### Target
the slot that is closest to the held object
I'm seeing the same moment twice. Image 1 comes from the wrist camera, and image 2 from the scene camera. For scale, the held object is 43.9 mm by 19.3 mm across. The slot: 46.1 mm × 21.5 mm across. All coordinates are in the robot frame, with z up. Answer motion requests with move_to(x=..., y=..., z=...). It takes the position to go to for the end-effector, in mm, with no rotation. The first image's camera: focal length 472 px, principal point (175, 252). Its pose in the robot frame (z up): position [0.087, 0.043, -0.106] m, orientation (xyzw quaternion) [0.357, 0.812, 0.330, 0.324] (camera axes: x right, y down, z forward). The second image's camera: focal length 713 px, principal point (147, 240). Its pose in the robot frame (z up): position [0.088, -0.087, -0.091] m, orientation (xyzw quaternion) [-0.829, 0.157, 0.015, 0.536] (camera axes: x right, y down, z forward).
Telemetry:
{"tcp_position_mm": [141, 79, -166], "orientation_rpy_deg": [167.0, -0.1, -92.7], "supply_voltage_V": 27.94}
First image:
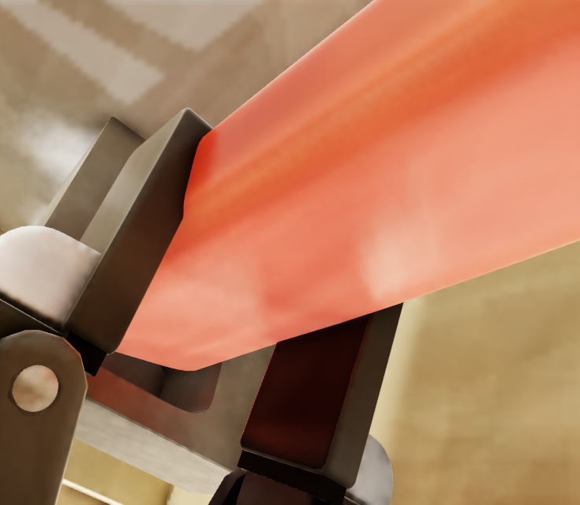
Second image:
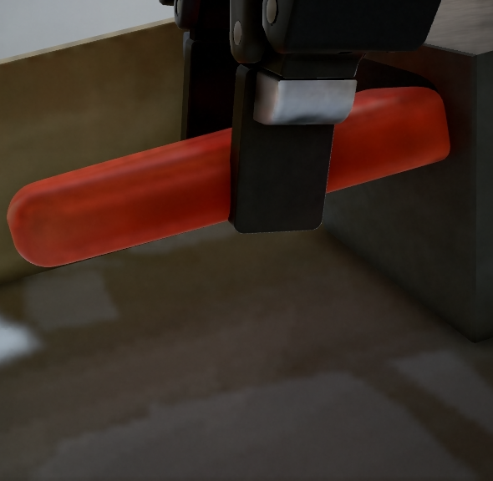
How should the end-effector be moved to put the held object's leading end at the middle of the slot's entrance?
move_to(x=141, y=84, z=-162)

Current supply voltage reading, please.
27.94 V

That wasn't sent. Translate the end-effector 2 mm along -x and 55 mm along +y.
move_to(x=139, y=134, z=-166)
